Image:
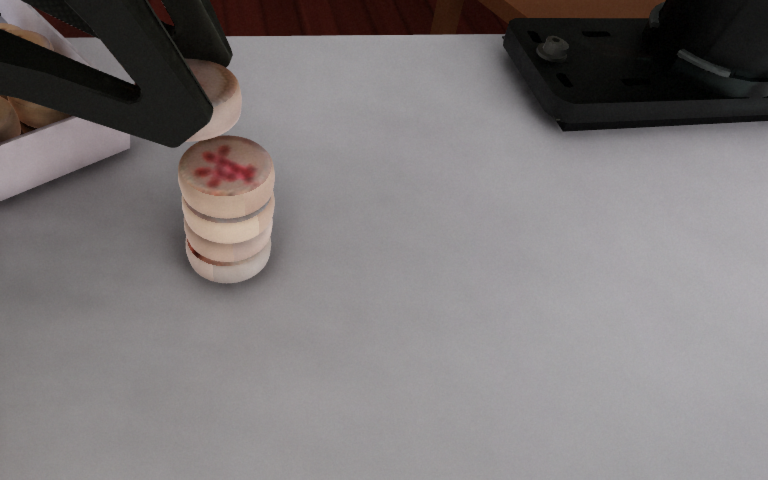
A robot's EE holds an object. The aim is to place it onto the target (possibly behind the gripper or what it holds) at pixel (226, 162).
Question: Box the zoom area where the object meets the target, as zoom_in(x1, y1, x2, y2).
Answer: zoom_in(70, 10, 350, 290)
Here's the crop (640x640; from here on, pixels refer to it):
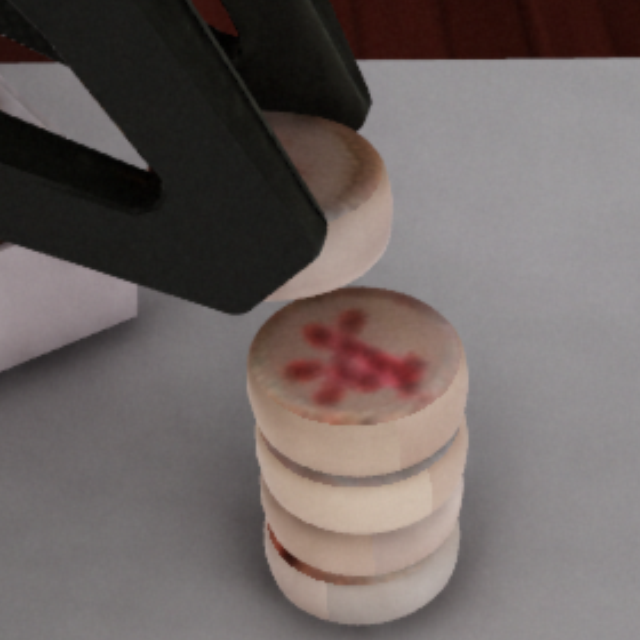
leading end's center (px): (277, 239)
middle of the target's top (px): (356, 349)
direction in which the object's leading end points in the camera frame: [-0.11, 0.69, 0.72]
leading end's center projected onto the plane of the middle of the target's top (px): (288, 320)

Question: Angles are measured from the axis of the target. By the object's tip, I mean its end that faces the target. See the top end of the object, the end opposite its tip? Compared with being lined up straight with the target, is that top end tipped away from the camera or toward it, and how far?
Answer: Away from the camera, 3 degrees.

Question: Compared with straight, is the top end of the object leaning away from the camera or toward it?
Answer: Away

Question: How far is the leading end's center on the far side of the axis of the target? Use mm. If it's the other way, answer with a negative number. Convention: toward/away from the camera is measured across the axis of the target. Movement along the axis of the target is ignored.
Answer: +6

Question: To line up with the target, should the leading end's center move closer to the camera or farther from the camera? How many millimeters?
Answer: closer, 6 mm
